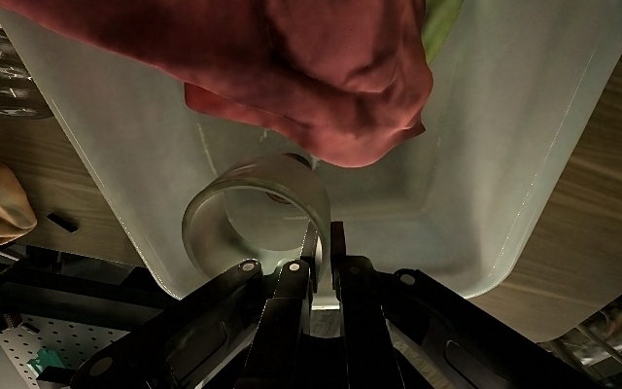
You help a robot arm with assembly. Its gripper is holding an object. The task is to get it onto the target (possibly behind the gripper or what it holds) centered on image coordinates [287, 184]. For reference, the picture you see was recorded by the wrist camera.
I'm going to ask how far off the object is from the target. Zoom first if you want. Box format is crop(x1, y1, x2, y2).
crop(190, 140, 350, 300)
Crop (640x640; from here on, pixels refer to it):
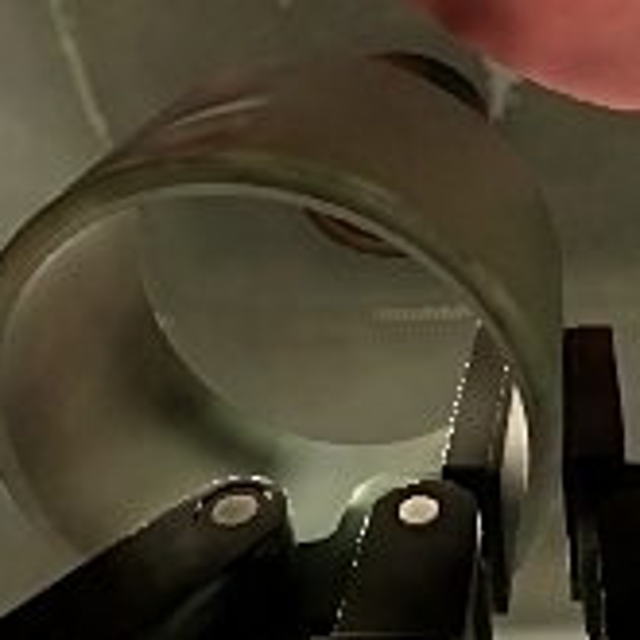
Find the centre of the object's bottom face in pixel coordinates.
x=335, y=281
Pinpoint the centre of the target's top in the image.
x=389, y=177
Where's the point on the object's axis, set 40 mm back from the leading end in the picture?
x=274, y=419
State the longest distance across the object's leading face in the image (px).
464 px
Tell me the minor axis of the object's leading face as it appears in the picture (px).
398 px
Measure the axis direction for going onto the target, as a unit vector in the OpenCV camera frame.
[0.02, -0.48, 0.88]
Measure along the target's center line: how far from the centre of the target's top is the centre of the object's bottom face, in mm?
47 mm
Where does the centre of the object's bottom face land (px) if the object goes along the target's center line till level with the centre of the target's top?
x=368, y=171
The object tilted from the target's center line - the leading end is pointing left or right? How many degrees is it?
right, 4 degrees
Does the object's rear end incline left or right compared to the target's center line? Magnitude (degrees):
left, 4 degrees
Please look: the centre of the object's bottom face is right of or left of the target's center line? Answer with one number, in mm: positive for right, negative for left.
-5
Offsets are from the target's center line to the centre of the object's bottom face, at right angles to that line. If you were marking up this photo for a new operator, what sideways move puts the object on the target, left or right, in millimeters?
Right, 5 mm
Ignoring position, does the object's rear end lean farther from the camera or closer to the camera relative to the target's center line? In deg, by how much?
closer, 2 degrees
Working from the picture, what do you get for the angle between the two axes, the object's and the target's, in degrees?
4 degrees
